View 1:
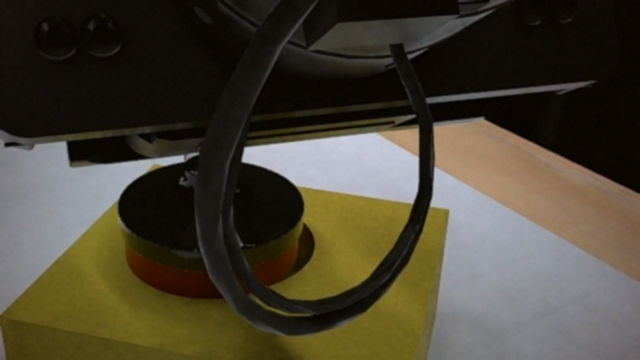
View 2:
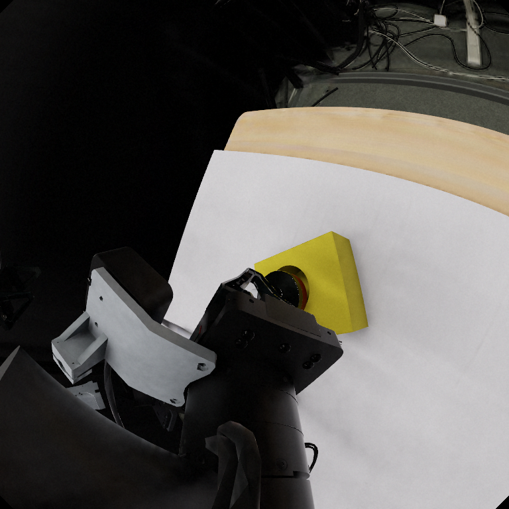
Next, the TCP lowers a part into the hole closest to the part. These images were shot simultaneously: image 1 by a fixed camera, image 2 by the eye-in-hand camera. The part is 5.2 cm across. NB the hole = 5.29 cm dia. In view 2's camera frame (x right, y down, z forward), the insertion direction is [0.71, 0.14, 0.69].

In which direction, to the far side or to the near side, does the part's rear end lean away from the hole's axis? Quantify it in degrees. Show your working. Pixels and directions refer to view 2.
Leading end at [286, 297]
30 mm back along its center line: [267, 297]
If it were straight, that would be at [266, 297]
The difference has a component of 0.6 px to the near side
At about 0.8 px/mm, that's 0.6 / 0.8 = 0.7 mm
Its rear end leans asin(0.7 / 30) = 1° that way, so its leading end points to the far side
Answer: near side, 1°
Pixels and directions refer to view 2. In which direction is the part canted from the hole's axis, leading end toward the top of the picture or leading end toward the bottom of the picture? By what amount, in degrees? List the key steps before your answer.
Leading end at [286, 297]
30 mm back along its center line: [267, 297]
If it were straight, that would be at [266, 297]
The difference has a component of 0.3 px toward the bottom of the picture
At about 1.08 px/mm, that's 0.3 / 1.08 = 0.3 mm
Its rear end leans asin(0.3 / 30) = 1° that way, so its leading end points toward the top of the picture
Answer: up, 1°
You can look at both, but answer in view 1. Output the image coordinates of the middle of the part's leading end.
[212, 248]
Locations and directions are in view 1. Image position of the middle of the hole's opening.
[226, 241]
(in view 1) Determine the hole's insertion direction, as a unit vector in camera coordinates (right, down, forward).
[-0.04, 0.89, 0.45]
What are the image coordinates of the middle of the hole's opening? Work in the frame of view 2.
[287, 291]
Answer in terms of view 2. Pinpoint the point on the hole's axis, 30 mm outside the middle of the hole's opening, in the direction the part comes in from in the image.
[267, 290]
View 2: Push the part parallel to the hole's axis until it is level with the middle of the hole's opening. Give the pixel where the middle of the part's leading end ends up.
[286, 297]
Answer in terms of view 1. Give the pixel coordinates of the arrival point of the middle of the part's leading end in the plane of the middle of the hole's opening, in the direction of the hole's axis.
[212, 251]
